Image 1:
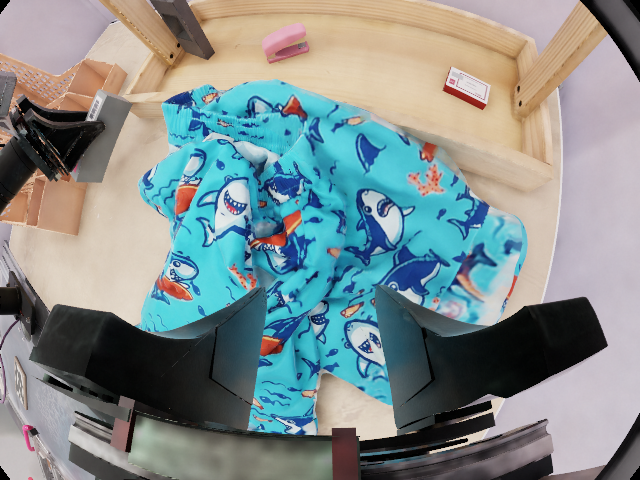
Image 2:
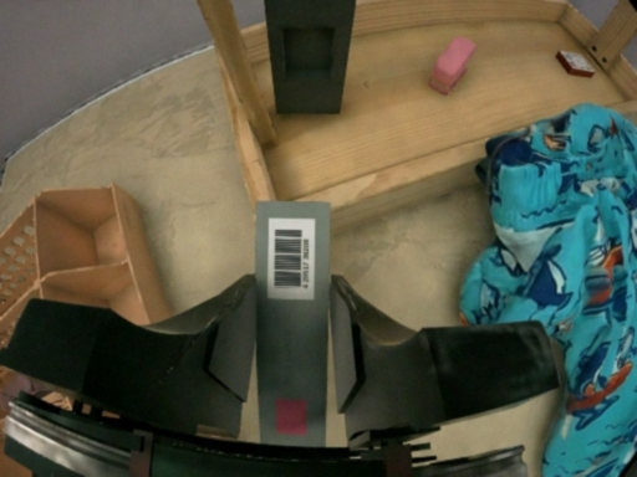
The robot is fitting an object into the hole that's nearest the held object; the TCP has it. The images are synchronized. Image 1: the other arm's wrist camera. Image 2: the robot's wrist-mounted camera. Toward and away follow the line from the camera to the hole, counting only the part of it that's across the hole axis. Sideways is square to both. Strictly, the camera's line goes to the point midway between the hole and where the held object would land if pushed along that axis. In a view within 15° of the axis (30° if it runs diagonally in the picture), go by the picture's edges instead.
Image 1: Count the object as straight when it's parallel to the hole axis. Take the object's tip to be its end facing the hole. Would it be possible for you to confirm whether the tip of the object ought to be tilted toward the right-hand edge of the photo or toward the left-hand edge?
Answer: It ought to be tilted toward the right-hand edge.

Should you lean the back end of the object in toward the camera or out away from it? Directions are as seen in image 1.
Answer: toward

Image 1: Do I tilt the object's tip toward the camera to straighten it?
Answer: No.

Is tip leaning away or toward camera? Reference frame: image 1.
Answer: toward

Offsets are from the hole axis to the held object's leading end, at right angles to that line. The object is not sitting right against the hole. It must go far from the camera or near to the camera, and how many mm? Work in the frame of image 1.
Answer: Near to the camera, by 5.1 mm.
